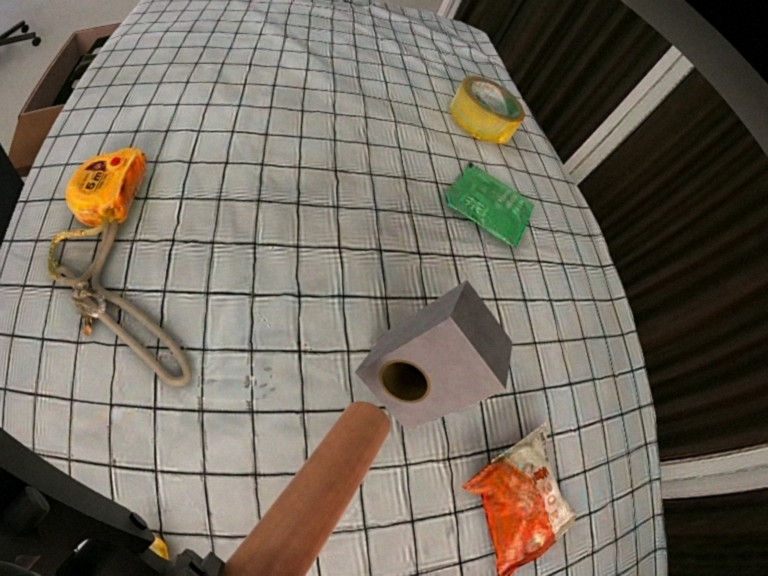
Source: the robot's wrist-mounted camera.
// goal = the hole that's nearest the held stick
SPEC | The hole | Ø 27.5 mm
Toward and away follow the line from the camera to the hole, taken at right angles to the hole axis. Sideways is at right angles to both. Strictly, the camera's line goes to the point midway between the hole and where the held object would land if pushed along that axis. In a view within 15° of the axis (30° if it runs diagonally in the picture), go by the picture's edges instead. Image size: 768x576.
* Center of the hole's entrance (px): (404,382)
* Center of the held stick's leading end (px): (368,419)
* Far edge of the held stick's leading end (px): (360,433)
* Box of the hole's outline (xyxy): [381, 362, 427, 400]
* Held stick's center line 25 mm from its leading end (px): (347,450)
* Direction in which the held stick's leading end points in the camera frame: [0.35, -0.33, 0.87]
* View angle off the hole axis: 42°
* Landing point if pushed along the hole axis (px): (388,385)
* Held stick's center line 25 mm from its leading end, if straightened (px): (347,452)
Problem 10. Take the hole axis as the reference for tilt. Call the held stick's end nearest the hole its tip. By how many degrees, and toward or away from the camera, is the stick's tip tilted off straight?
3 degrees, away from the camera.
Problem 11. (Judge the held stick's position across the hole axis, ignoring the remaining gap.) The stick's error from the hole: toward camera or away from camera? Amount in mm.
Away from camera, 8.6 mm.
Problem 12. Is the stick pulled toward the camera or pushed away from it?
pushed
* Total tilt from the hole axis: 3°
